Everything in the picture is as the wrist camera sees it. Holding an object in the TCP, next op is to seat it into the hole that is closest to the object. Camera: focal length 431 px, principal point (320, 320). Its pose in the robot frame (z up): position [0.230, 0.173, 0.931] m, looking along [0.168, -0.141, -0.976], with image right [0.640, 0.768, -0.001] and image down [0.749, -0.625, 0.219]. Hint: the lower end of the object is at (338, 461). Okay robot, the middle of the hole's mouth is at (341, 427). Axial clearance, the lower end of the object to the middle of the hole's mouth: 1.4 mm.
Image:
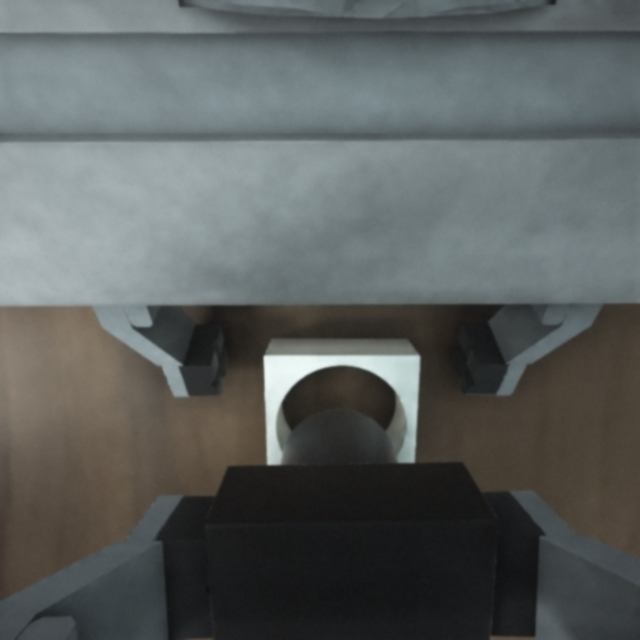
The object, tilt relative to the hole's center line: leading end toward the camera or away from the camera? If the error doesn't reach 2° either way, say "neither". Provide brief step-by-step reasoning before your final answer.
Leading end at (338, 461)
50 mm back along its center line: (346, 589)
If it were straight, that would be at (348, 594)
The difference has a component of 4.5 px toward the camera
At about 4.11 px/mm, that's 4.5 / 4.11 = 1.1 mm
Its tail end leans asin(1.1 / 50) = 1° that way, so its leading end points away from the camera
Final answer: neither

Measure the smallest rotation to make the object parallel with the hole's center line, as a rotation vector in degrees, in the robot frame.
[0, 1, 0]

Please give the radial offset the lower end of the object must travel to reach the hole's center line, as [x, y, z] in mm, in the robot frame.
[-8.0, 7.8, 0.0]

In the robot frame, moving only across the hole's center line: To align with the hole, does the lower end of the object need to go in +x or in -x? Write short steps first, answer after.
Move right ≈ 1.9 mm, along [0.57, 0.82, 0.00]
Move away from the camera ≈ -11.0 mm, along [0.82, -0.57, 0.00]
x: 1.9 × 0.57 + -11.0 × 0.82 = -7.9 mm
Final answer: -x

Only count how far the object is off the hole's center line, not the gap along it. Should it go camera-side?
Yes.

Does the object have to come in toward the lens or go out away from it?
in

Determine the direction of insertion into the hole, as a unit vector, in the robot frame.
[0.00, 0.00, -1.00]

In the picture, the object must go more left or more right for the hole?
More right

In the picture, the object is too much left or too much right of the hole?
Too much left

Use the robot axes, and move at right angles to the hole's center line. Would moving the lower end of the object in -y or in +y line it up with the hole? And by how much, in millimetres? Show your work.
Move right ≈ 1.9 mm, along [0.57, 0.82, 0.00]
Move away from the camera ≈ -11.0 mm, along [0.82, -0.57, 0.00]
y: 1.9 × 0.82 + -11.0 × -0.57 = 7.8 mm
Final answer: +y, 7.8 mm

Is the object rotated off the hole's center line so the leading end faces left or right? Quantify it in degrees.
0°

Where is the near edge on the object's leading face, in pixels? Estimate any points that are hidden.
(333, 408)

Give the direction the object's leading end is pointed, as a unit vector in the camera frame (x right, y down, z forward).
[0.01, -0.20, 0.98]

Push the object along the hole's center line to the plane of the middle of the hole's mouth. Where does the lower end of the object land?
(338, 459)

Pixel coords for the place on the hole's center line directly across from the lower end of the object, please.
(341, 429)
